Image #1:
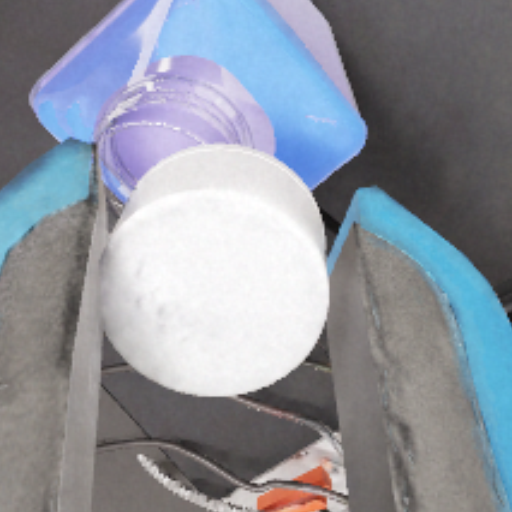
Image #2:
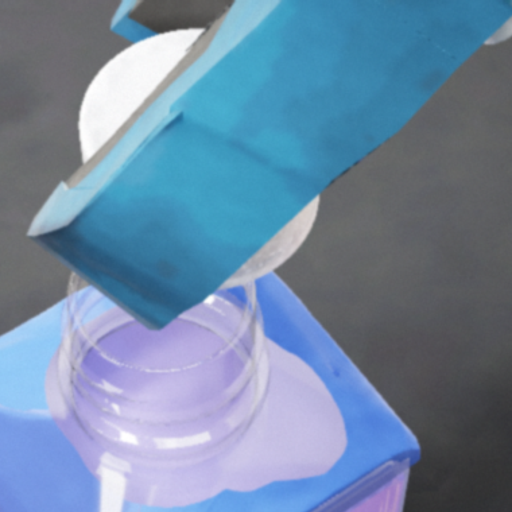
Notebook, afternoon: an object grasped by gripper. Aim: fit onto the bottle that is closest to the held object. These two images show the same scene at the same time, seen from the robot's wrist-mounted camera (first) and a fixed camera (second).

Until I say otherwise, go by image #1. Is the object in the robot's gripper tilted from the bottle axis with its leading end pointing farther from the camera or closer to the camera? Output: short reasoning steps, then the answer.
If it were straight, the object would be seen about 33° from end-on
It's seen about 26° from end-on
Its tail end leans 33 - 26 = 7° closer to the camera, so its leading end points farther from the camera
Final answer: farther

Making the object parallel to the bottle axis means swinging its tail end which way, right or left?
right

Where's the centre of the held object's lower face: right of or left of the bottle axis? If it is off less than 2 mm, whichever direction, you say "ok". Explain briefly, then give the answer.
Leading end at (222, 240), bottle at (156, 194)
Gap along the axis ≈ 8.8 mm
Pushed straight on, it lands at (225, 218)
Its miss has a component of 73.6 px right
Scale that way ≈ 4.74 px/mm
Offset = 73.6 / 4.74 = 15.5 mm
Final answer: right

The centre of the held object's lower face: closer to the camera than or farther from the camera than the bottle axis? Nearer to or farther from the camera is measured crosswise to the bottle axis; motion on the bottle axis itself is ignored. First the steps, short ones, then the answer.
Image #1: leading end at (222, 240), bottle at (156, 194)
Image #2: leading end at (203, 197), bottle at (161, 291)
Let g be the gap along the axis, d the offset away from image #1's camera, and s the offset to the right in image #1
s ≈ 15.5 mm
In image #1 it looks 4.0 mm out along the axis: 0.5 g + 0.86 d - 0.1 s = 4.0
In image #2 it looks 16.7 mm out along the axis: 0.57 g - 0.27 d + 0.78 s = 16.7
Solving: g = 8.7 mm, d = 1.4 mm
Final answer: farther
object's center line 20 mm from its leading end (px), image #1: (212, 291)
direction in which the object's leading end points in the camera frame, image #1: [0.02, -0.31, 0.95]
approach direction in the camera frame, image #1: [0.03, -0.42, 0.91]
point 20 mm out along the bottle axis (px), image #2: (165, 224)
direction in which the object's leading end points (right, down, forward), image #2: [0.07, 0.57, 0.82]
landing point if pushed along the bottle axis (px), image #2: (201, 227)

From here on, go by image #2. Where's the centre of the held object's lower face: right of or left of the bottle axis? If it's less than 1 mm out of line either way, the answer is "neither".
right

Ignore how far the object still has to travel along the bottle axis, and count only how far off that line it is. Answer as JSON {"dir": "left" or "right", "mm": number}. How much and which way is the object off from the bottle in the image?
{"dir": "right", "mm": 6.2}
